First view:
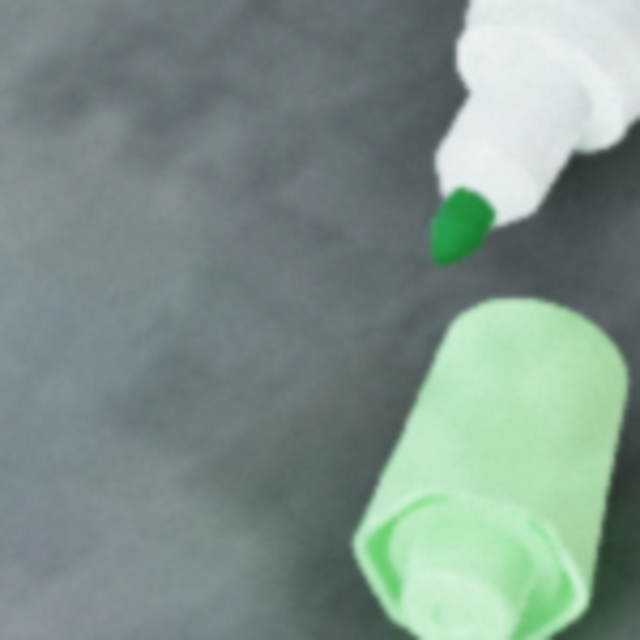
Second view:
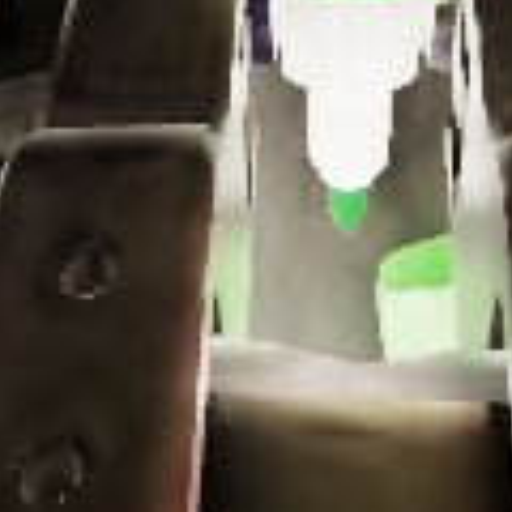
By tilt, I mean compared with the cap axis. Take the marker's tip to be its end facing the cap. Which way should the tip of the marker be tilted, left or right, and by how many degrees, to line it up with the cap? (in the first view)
Right, 10 degrees

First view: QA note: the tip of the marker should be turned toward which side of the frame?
Right

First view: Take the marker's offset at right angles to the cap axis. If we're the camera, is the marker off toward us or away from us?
toward us

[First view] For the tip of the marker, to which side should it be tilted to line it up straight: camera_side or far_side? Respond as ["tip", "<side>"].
["tip", "camera_side"]

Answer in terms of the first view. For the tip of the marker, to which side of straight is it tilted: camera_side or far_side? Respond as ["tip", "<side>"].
["tip", "far_side"]

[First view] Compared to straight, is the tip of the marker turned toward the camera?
No

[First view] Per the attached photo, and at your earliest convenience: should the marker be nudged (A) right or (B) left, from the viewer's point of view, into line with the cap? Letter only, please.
A

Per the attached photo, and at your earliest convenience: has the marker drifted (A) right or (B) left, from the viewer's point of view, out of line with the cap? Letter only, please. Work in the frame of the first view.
B
